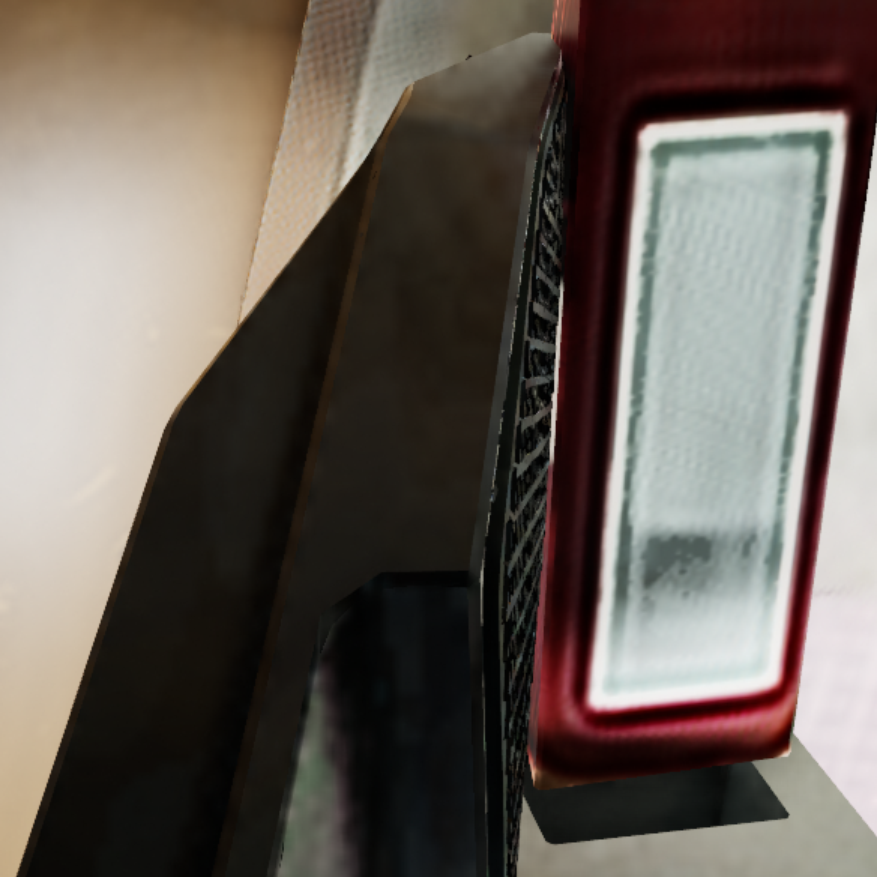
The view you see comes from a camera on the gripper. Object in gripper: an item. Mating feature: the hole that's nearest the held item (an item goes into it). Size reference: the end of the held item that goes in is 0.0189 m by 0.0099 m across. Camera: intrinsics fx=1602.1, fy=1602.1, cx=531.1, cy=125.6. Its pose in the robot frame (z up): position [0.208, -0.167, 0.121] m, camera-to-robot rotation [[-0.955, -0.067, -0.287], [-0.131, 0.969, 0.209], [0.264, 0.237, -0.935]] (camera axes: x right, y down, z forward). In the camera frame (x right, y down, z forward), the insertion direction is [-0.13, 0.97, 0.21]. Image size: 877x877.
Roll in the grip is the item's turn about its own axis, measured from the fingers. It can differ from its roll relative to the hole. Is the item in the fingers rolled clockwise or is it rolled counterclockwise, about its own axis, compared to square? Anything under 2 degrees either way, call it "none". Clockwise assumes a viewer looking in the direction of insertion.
Counterclockwise
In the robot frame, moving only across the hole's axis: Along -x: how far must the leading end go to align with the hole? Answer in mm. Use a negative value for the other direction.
0.4
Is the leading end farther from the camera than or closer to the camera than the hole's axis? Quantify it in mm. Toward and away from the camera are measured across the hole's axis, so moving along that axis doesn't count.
Closer, 0.3 mm
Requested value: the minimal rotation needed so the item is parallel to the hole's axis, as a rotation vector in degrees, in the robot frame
[8, 0, -8]
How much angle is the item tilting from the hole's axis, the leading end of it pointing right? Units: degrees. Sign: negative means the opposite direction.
4
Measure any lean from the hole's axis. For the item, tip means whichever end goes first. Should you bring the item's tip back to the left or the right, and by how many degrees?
The left, 4°
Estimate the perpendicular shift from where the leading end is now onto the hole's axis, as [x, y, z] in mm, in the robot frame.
[-0.4, 0.0, -0.2]
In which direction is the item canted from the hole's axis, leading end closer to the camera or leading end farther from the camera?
Farther
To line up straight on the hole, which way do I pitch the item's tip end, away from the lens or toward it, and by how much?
Toward the lens, 11°
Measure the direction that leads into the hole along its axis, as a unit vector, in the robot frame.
[0.00, 1.00, 0.00]
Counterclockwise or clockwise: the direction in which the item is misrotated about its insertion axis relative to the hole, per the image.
clockwise
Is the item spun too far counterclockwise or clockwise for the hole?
Clockwise
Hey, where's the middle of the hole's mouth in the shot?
(646, 786)
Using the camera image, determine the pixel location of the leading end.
(650, 736)
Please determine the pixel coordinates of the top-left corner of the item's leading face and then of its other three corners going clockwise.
(515, 700), (754, 680), (792, 774), (534, 798)
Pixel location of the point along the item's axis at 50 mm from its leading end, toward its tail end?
(698, 109)
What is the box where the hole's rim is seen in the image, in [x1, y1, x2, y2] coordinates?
[501, 734, 794, 845]
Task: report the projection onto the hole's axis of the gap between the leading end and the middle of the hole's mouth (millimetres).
4.3 mm
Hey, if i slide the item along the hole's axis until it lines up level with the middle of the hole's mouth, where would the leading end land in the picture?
(641, 788)
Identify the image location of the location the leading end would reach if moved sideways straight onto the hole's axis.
(654, 734)
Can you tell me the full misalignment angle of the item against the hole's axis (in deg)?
11 degrees
